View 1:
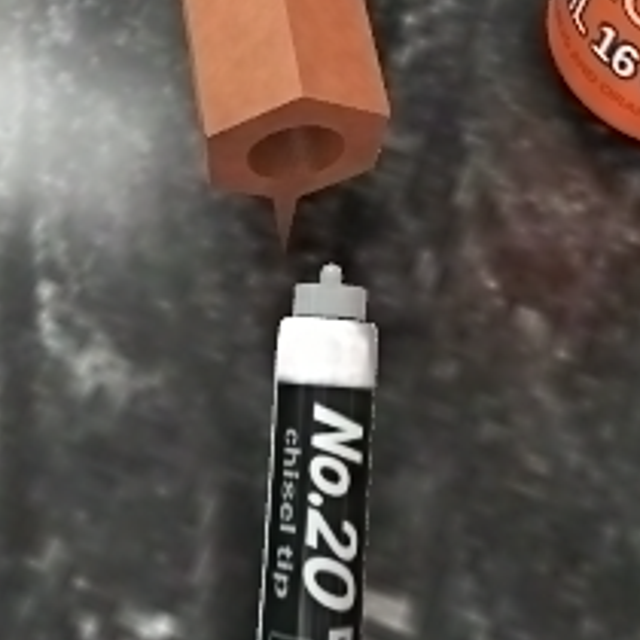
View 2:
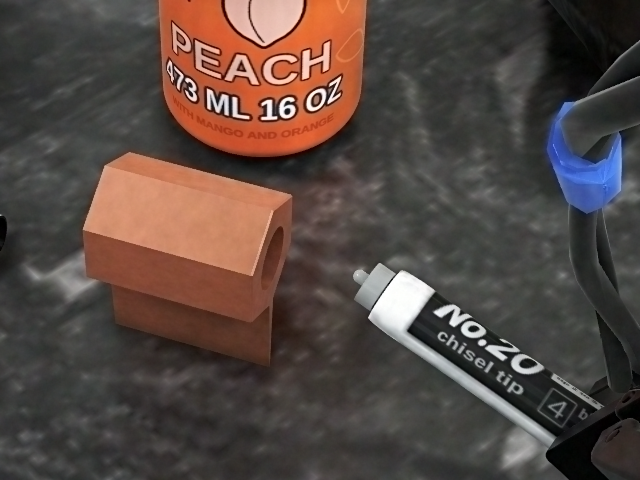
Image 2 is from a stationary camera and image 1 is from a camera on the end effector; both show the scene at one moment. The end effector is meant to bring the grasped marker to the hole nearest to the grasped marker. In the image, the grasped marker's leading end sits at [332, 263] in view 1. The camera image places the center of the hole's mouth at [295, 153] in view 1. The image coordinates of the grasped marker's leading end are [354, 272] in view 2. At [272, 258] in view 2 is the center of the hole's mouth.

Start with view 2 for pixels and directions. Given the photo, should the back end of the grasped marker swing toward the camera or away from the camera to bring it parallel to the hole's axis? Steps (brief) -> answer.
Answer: If it were straight, the grasped marker would be seen about 80° from end-on
It's seen about 85° from end-on
Its back end leans 85 - 80 = 5° away from the camera, so its leading end points toward the camera
Final answer: toward

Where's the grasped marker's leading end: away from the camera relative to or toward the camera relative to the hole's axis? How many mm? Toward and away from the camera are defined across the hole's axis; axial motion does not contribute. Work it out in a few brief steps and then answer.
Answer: View 2: leading end at [354, 272], hole at [272, 258]
View 1: leading end at [332, 263], hole at [295, 153]
Let g be the gap along the axis, d the offset away from view 2's camera, and s the offset downward in view 2
s ≈ -2.2 mm
In view 2 it looks 22.8 mm out along the axis: 0.98 g + 0.22 d = 22.8
In view 1 it looks 2.7 mm across the axis (right is positive): 0.54 d - 0.84 s = 2.7
Solving: g = 22.9 mm, d = 1.6 mm
Final answer: away, 1.6 mm

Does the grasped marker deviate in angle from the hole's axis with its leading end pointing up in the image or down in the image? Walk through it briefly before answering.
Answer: Leading end at [354, 272]
50 mm back along its center line: [504, 377]
If it were straight, that would be at [530, 320]
The difference has a component of 62.1 px down in the image
At about 3.68 px/mm, that's 62.1 / 3.68 = 16.9 mm
Its back end leans asin(16.9 / 50) = 20° that way, so its leading end points up in the image
Final answer: up
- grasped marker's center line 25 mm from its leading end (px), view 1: [323, 406]
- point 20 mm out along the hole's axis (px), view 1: [314, 250]
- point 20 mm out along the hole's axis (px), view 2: [340, 277]
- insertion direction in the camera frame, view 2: [-0.95, -0.25, 0.19]
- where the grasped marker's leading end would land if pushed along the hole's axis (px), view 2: [275, 251]
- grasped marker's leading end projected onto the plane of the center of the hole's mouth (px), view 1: [310, 151]

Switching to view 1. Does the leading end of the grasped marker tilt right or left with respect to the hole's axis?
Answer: right
